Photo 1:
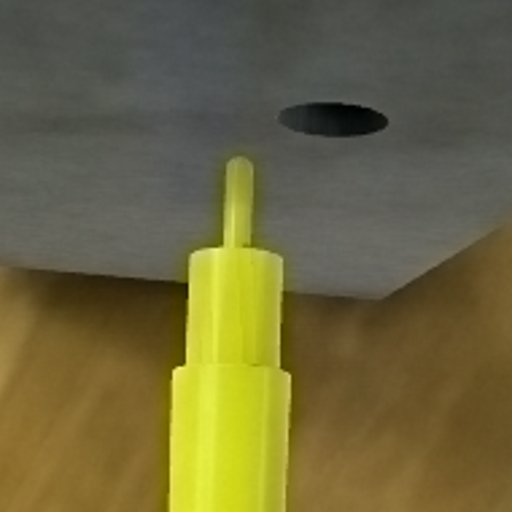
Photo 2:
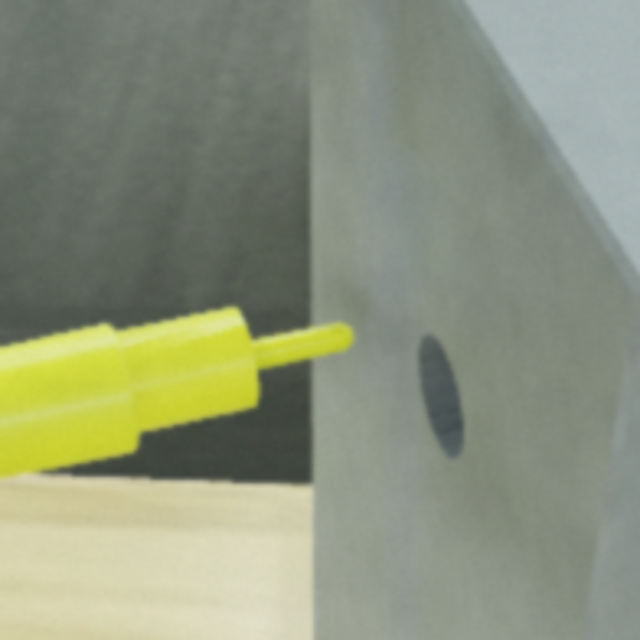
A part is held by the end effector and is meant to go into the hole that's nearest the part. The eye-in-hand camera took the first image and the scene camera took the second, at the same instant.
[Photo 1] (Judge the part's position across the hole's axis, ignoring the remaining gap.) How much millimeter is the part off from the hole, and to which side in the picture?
8 mm to the left
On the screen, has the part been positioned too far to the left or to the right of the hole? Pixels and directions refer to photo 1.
It has been positioned too far to the left.
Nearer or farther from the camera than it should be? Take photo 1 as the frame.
nearer
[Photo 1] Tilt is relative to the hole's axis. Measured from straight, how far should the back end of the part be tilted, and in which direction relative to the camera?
2°, away from the camera
